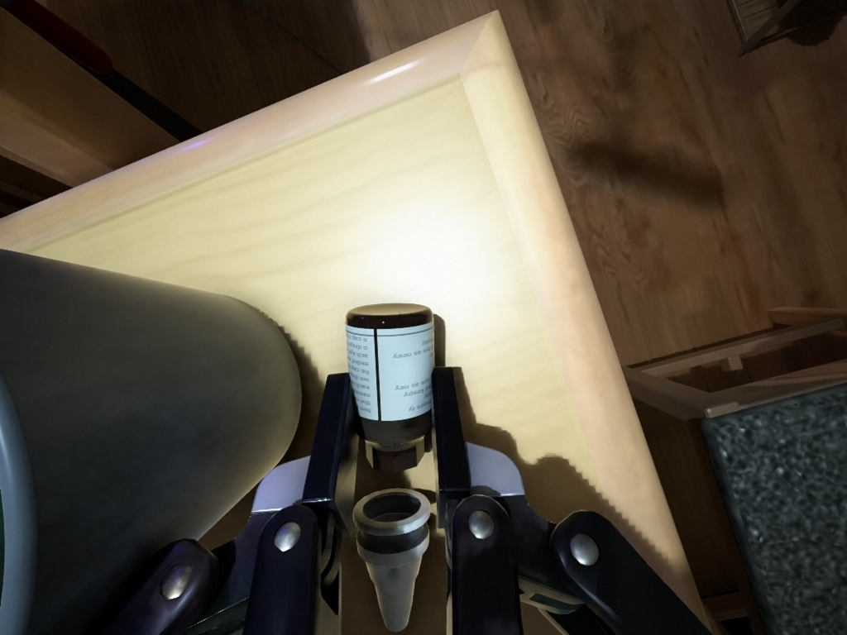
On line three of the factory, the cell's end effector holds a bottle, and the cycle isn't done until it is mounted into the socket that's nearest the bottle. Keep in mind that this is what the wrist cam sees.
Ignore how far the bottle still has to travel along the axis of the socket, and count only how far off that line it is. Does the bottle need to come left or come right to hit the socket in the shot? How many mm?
Left, 1.8 mm

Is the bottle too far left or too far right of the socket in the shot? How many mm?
Right, 1.8 mm

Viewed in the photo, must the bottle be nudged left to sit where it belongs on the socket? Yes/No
Yes

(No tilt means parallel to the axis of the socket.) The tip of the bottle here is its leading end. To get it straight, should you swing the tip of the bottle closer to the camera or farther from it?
closer

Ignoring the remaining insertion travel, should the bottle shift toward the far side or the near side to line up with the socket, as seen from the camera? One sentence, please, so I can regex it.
It should shift toward the far side.
